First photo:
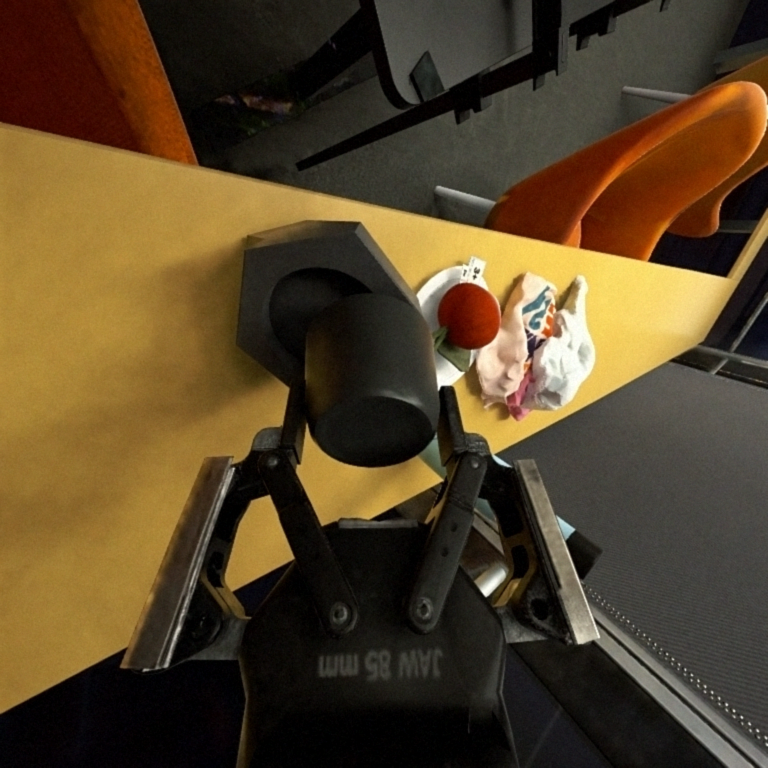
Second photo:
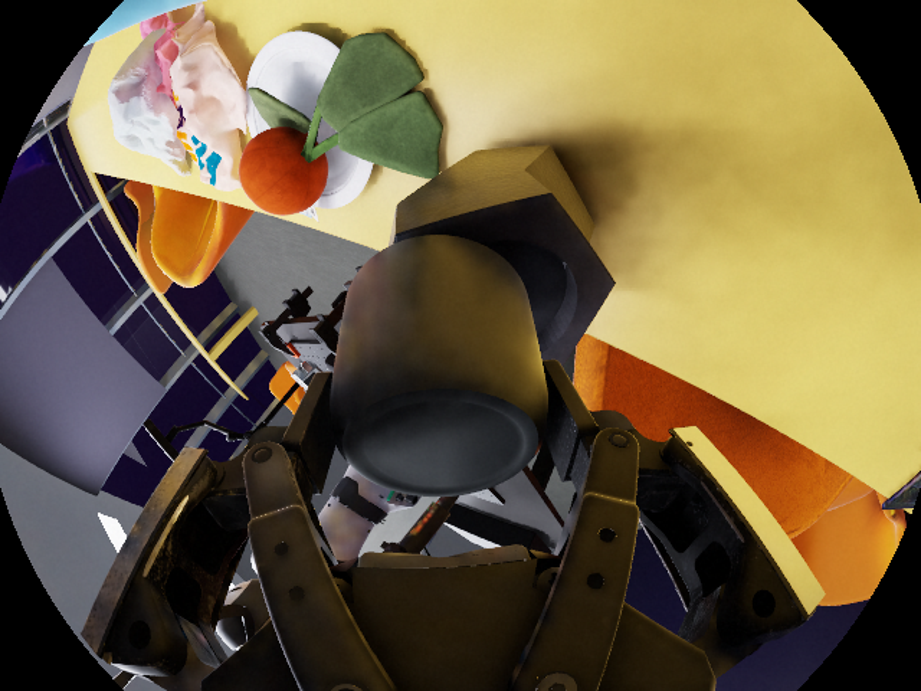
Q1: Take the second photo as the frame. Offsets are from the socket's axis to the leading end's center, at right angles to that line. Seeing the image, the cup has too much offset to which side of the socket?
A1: The left
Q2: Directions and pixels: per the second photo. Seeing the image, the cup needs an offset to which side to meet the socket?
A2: The right
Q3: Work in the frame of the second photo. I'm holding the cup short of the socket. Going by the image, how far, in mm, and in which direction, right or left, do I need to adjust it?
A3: 27 mm, right
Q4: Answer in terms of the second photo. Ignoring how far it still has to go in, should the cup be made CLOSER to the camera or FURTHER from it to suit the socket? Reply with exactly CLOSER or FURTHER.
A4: FURTHER
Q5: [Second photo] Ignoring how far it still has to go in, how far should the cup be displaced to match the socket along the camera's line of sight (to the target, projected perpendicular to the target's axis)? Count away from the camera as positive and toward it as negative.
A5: +13 mm
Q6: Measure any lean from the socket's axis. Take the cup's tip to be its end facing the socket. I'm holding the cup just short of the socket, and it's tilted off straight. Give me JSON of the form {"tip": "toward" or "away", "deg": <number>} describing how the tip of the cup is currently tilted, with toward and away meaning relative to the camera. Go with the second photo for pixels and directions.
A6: {"tip": "away", "deg": 7}
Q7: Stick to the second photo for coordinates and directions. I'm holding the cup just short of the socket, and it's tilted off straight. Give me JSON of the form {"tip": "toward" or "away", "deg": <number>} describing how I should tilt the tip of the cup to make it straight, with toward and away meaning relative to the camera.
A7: {"tip": "toward", "deg": 7}
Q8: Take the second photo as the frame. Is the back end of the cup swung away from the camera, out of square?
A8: No
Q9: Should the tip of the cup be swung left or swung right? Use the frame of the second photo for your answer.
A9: It should be swung left.
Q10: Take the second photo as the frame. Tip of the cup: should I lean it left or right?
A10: Left.
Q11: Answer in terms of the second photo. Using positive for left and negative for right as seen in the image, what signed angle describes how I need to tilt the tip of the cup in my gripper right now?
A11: 2°
